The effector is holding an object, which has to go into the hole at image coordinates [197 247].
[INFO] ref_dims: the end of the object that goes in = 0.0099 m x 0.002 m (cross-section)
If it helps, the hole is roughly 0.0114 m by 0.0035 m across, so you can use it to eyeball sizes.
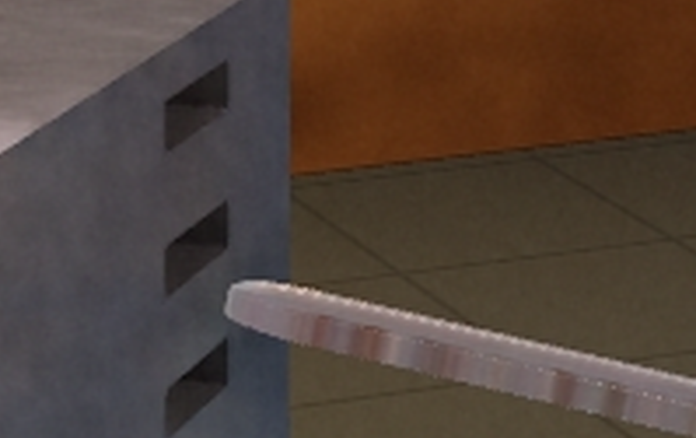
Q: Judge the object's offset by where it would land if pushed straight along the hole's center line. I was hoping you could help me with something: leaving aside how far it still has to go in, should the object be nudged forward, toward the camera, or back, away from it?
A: forward
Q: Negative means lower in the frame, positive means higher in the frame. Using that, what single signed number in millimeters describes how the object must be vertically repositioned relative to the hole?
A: +2.9 mm
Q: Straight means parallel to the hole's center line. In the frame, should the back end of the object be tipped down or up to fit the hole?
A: up
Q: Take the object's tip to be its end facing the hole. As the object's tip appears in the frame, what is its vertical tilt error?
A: Tip tilted up
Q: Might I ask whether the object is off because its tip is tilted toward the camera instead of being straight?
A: Yes
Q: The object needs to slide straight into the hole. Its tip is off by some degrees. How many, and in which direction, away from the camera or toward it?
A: 9 degrees, toward the camera.
